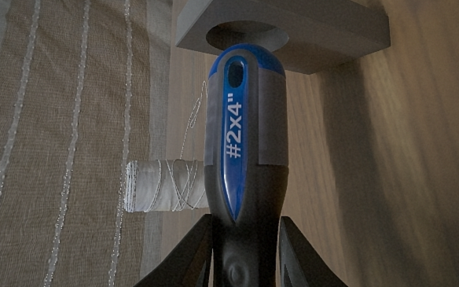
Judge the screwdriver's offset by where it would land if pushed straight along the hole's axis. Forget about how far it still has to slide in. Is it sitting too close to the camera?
Yes

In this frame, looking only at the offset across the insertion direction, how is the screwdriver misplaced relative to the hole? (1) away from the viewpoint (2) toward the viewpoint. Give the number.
2

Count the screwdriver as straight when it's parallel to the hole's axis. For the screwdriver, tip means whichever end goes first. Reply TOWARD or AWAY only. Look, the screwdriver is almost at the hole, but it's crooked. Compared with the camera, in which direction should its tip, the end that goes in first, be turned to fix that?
TOWARD

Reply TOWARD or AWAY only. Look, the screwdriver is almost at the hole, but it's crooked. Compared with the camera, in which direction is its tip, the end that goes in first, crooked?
AWAY

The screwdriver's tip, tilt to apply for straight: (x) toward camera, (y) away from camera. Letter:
x
